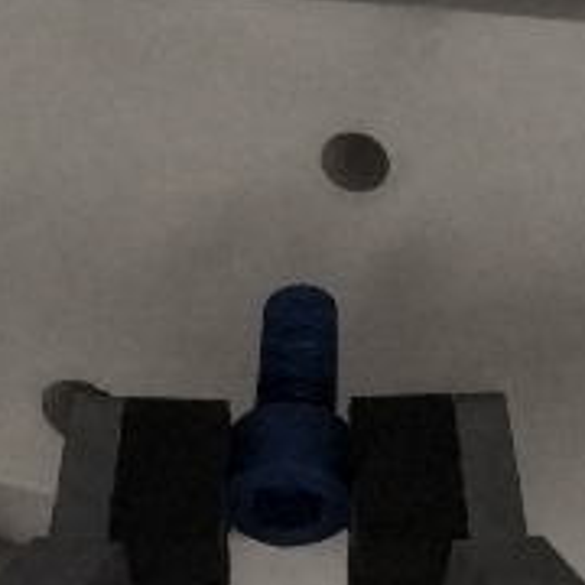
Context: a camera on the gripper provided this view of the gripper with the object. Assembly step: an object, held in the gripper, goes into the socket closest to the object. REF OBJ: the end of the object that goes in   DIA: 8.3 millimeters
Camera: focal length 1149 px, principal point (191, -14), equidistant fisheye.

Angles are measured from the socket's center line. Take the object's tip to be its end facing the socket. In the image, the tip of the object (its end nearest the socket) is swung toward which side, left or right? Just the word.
left
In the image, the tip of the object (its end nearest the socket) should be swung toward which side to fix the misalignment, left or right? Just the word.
right
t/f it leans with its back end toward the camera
true
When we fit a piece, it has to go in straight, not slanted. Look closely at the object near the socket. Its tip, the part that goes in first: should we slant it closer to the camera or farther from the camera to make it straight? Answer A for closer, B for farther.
A
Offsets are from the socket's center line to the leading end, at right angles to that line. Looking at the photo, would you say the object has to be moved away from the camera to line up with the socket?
No
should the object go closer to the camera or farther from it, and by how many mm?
closer to the camera, 3 mm
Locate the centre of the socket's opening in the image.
(354, 162)
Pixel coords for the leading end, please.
(300, 308)
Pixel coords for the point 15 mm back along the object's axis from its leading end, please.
(294, 404)
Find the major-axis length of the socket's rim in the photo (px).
69
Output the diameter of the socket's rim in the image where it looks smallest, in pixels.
57
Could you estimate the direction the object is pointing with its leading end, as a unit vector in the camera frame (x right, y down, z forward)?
[0.12, -0.42, 0.90]
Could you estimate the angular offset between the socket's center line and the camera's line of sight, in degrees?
34.9
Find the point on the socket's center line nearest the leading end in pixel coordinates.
(306, 288)
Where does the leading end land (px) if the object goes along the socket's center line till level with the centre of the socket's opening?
(349, 182)
